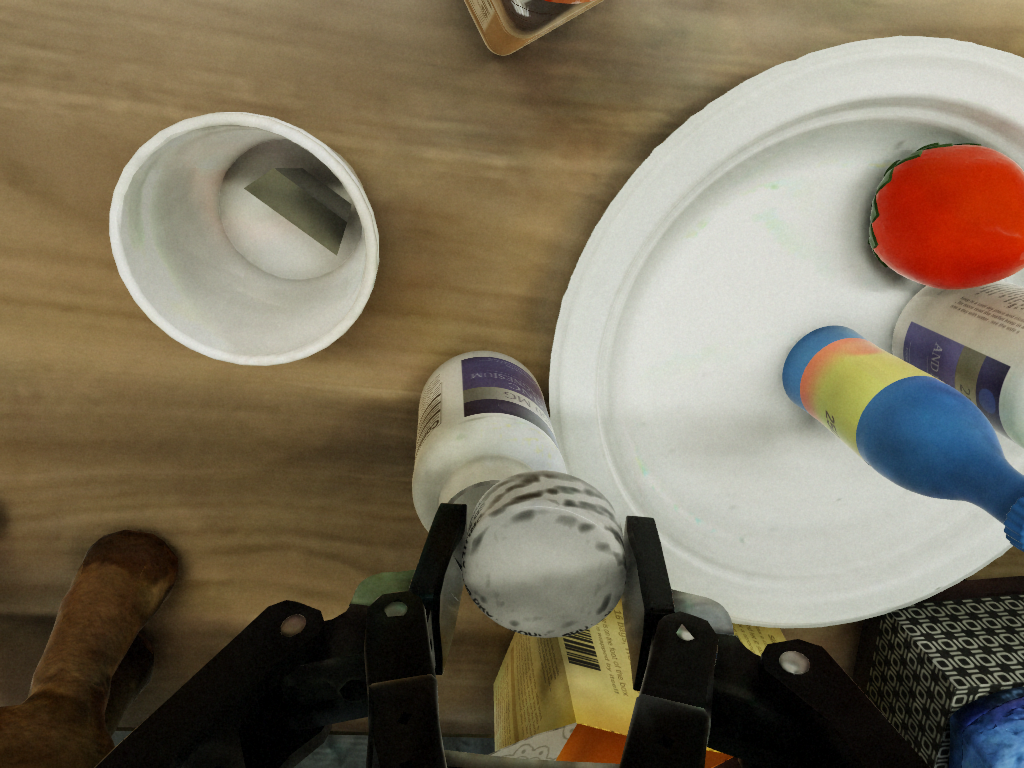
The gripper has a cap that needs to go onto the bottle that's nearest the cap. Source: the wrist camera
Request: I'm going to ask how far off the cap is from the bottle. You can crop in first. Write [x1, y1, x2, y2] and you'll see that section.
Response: [400, 320, 750, 670]
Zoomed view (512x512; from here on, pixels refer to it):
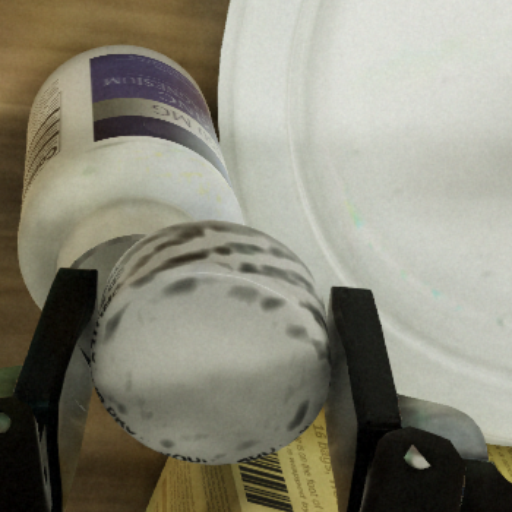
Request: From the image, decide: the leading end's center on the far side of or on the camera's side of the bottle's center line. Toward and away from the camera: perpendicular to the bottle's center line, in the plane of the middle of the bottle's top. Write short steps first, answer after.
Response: Leading end at x=213, y=311, bottle at x=139, y=308
Gap along the axis ≈ 6.7 mm
Pushed straight on, it lands at x=208, y=290
Its miss has a component of 6.7 px towards the camera
Scale that way ≈ 4.67 px/mm
Offset = 6.7 / 4.67 = 1.4 mm
Final answer: Camera's side
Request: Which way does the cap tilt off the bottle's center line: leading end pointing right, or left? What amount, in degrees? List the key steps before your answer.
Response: Leading end at x=213, y=311
10 mm back along its center line: x=210, y=345
If it were straight, that would be at x=220, y=345
The difference has a component of 10.3 px left
At about 6.01 px/mm, that's 10.3 / 6.01 = 1.7 mm
Its tail end leans asin(1.7 / 10) = 10° that way, so its leading end points right
Final answer: 10° right
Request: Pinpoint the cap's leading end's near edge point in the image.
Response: x=198, y=214
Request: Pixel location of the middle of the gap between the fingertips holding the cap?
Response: x=211, y=316
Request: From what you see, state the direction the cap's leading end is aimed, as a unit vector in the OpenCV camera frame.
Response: [0.09, -0.38, 0.92]
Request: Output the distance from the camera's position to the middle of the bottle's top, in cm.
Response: 19.0 cm
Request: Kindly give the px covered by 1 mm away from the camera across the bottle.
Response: 4.7
